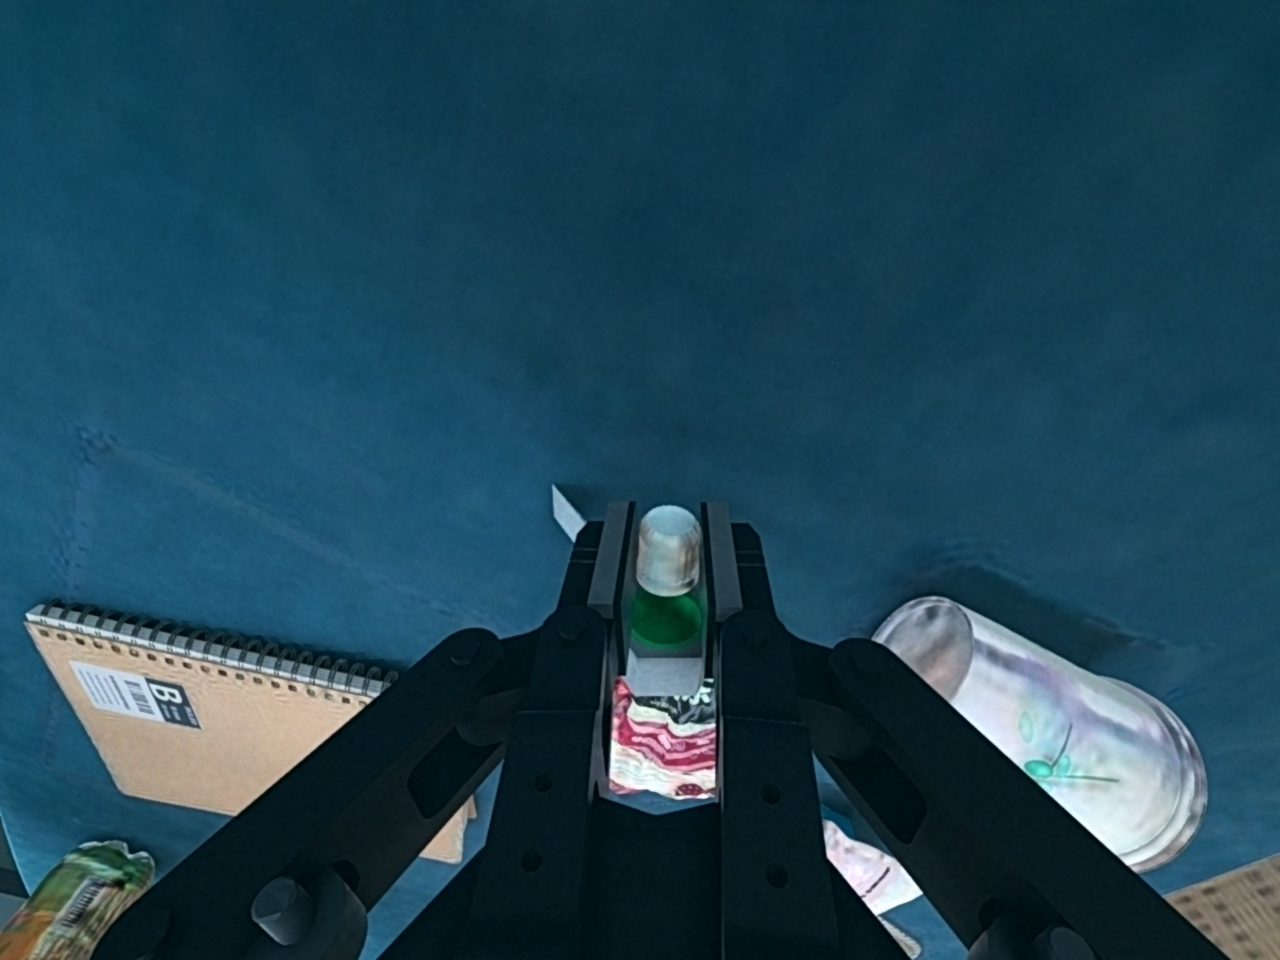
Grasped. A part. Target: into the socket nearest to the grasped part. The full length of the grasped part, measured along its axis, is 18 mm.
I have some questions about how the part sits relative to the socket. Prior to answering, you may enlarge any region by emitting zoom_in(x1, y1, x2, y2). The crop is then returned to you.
zoom_in(580, 490, 790, 700)
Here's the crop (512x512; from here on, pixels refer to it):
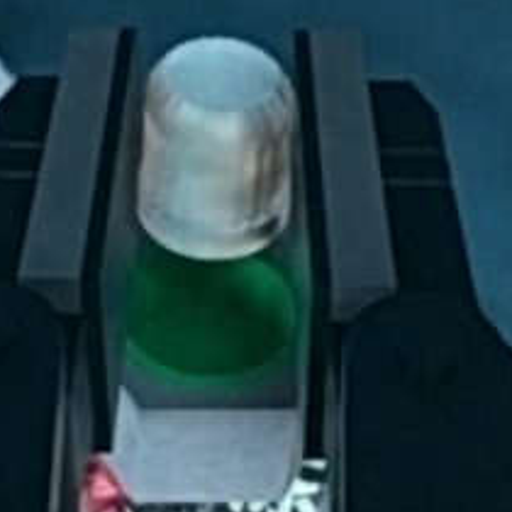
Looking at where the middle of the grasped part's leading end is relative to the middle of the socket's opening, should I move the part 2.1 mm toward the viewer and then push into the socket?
No. That move goes the wrong way. Move the part 2.1 mm away from the viewer. Then slide it straight in.
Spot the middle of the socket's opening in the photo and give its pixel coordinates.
(208, 307)
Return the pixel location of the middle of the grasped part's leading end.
(213, 205)
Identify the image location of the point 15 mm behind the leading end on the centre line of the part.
(220, 94)
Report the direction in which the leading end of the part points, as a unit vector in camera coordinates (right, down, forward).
[-0.02, 0.83, 0.56]
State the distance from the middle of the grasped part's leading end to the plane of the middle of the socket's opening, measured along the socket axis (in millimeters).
17.6 mm
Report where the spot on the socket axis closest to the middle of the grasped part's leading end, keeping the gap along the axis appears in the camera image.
(219, 192)
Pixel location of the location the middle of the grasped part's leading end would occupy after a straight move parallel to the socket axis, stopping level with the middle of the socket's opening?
(202, 320)
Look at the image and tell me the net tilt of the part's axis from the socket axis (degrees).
2 degrees
